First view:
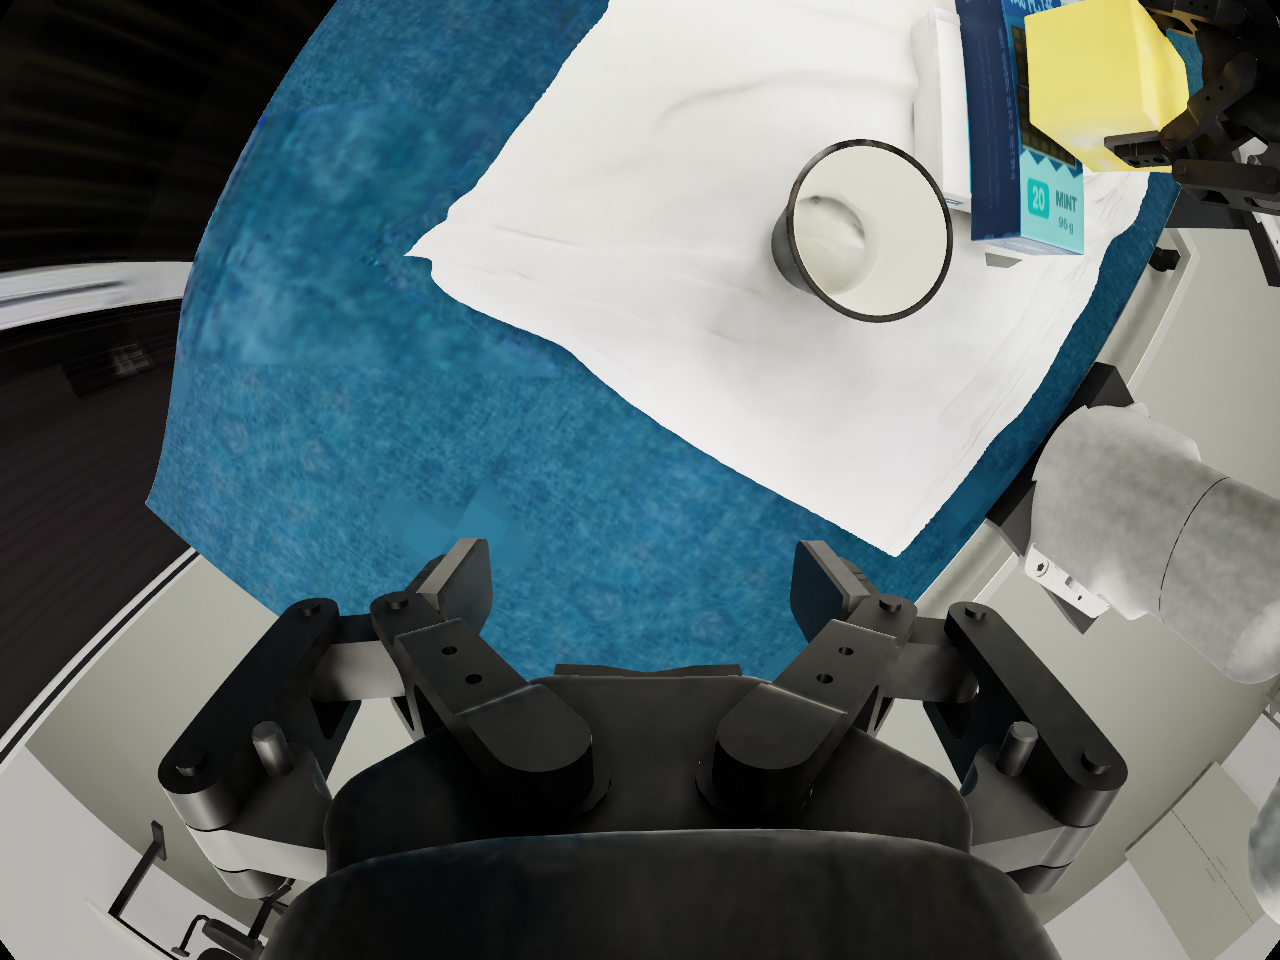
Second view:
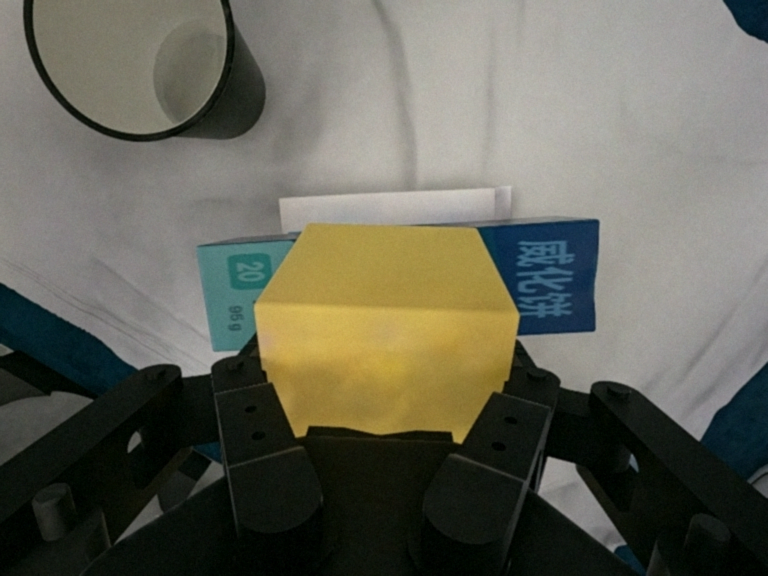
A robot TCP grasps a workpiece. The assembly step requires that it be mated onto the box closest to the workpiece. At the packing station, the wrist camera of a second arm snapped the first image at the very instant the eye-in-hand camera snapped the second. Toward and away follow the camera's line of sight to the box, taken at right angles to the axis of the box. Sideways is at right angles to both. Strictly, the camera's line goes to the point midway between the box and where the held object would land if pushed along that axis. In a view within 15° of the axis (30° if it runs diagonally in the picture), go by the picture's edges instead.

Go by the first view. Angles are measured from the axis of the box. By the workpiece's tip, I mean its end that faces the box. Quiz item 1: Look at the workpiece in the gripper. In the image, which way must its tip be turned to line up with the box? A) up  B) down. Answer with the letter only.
B

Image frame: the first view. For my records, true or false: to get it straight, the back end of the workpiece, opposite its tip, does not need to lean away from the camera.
True

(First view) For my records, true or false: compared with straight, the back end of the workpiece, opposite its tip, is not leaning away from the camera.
False

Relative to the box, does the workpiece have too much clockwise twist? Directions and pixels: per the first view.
Yes.

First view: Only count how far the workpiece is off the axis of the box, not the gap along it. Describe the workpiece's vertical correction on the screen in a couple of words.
Move it up

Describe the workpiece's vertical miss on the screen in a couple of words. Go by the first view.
Too far down

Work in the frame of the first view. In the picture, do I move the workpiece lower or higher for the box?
Move it higher in the picture.
